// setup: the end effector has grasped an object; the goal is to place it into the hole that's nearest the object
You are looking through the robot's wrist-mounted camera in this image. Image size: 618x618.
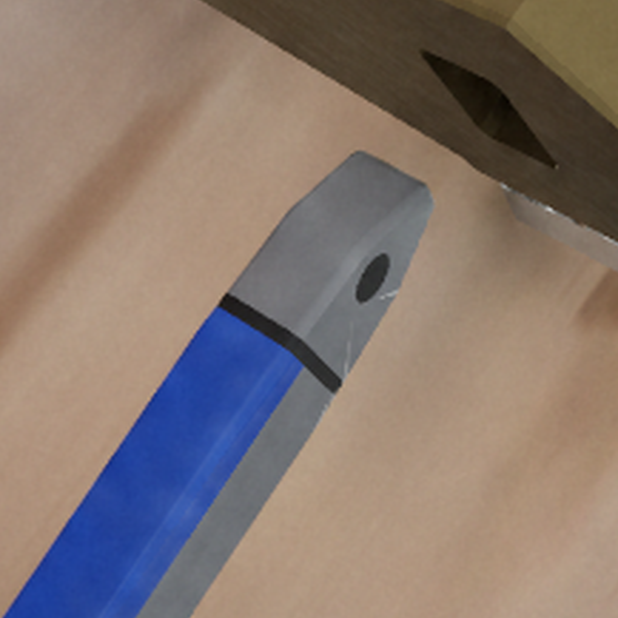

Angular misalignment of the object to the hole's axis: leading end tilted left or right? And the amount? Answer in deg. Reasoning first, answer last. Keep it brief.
Leading end at [398, 171]
30 mm back along its center line: [166, 516]
If it were straight, that would be at [155, 508]
The difference has a component of 13.6 px right
At about 14.14 px/mm, that's 13.6 / 14.14 = 1.0 mm
Its tail end leans asin(1.0 / 30) = 2° that way, so its leading end points left
Final answer: 2° left

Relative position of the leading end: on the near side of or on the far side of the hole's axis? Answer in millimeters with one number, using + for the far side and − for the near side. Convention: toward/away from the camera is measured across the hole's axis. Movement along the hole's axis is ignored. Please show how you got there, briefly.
Leading end at [398, 171], hole at [489, 110]
Gap along the axis ≈ 6.0 mm
Pushed straight in, it lands at [445, 105]
Its miss has a component of 21.7 px to the far side
Scale that way ≈ 3.13 px/mm
Offset = 21.7 / 3.13 = 6.9 mm
Final answer: 6.9

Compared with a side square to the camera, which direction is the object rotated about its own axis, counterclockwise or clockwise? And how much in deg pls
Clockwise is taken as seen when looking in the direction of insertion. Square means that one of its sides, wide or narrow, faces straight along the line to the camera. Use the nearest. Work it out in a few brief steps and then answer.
Across its leading end, its midline runs from [360, 150] to [437, 192]
Square to the camera, that would run from [358, 144] to [438, 197]
So it's rolled about 25° counterclockwise
Final answer: 25° counterclockwise

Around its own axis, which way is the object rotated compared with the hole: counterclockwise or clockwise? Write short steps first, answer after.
Across its leading end, its midline runs from [360, 150] to [437, 192]
Matched to the hole, that would run from [363, 154] to [434, 188]
So it's rolled about 12° clockwise
Final answer: Clockwise

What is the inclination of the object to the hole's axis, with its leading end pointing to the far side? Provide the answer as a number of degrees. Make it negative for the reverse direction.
1
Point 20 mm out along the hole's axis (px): [323, 342]
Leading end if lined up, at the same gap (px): [440, 179]
